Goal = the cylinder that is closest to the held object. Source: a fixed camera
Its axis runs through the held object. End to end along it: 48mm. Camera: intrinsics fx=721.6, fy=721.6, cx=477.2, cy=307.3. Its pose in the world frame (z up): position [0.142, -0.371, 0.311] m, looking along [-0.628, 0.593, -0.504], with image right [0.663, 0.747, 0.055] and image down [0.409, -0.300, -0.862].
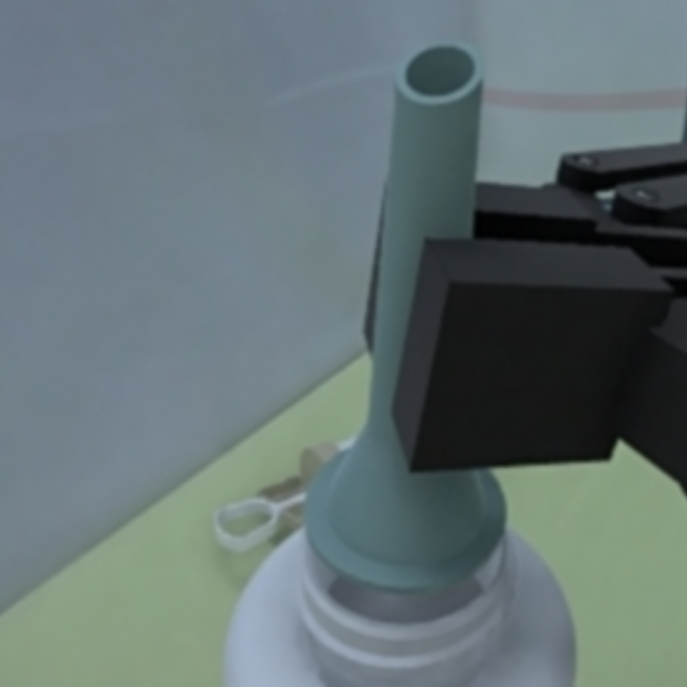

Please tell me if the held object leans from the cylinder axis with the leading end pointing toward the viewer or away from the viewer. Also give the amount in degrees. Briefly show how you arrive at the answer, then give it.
If it were straight, the held object would be seen about 44° from end-on
It's seen about 44° from end-on
Its back end leans 44 - 44 = 0°
=> 0°
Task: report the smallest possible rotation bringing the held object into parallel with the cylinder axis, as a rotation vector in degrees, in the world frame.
[2, -2, 0]
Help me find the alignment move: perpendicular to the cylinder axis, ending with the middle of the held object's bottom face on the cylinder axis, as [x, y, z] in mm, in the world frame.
[0.0, 0.1, 0.0]
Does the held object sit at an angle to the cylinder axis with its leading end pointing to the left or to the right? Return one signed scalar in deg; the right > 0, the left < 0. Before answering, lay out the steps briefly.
Leading end at (406, 509)
30 mm back along its center line: (425, 263)
If it were straight, that would be at (408, 261)
The difference has a component of 17.3 px to the right
At about 11.52 px/mm, that's 17.3 / 11.52 = 1.5 mm
Its back end leans asin(1.5 / 30) = 3° that way, so its leading end points to the left
=> -3
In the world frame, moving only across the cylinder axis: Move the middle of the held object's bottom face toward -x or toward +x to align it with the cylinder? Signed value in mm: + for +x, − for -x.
0.0
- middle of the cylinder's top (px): (407, 539)
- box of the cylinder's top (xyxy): [298, 466, 512, 633]
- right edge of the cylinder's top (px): (512, 537)
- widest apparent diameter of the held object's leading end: 202 px
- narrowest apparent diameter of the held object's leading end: 152 px
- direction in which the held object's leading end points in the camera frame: [-0.10, 0.86, 0.50]
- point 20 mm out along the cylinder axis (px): (408, 396)
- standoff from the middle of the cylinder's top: 4.7 mm
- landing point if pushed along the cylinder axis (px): (406, 540)
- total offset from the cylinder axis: 0.1 mm
